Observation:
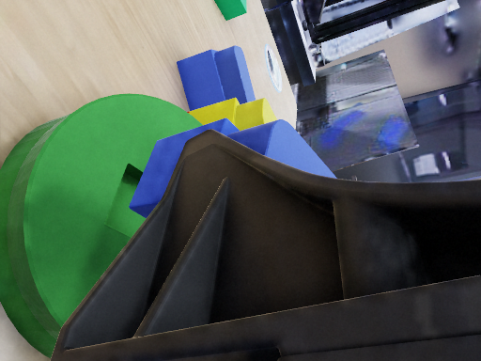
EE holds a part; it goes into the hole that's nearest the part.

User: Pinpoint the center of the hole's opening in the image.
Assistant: (167, 221)
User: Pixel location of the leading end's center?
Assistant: (198, 209)
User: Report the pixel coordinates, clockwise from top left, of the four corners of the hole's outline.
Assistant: (128, 162), (215, 218), (202, 273), (103, 224)
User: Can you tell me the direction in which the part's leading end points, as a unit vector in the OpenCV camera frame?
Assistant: [-0.76, 0.14, 0.63]
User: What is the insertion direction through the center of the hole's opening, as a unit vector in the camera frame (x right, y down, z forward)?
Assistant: [-0.76, 0.21, 0.61]
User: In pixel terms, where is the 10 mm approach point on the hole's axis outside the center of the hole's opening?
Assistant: (179, 218)
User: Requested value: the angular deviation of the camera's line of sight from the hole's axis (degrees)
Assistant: 40°
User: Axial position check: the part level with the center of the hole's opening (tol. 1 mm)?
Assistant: no
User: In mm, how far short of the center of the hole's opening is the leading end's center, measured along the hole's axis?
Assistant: 40.7 mm
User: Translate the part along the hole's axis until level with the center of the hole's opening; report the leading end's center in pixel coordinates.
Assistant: (142, 223)
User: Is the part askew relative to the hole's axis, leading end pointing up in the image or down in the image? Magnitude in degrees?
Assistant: up, 4°
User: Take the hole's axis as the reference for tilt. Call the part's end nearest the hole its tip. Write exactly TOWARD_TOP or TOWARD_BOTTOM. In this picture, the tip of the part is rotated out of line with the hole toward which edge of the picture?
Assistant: TOWARD_TOP
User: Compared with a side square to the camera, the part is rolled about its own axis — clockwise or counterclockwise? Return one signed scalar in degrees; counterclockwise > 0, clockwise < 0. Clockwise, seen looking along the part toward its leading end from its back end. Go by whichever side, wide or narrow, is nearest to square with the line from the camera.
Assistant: -33
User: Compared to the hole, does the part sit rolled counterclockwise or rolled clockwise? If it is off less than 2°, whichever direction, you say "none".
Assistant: none
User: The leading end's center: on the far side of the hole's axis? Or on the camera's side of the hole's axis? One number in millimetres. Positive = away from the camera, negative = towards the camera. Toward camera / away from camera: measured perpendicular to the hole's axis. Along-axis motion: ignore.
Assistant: -16.0
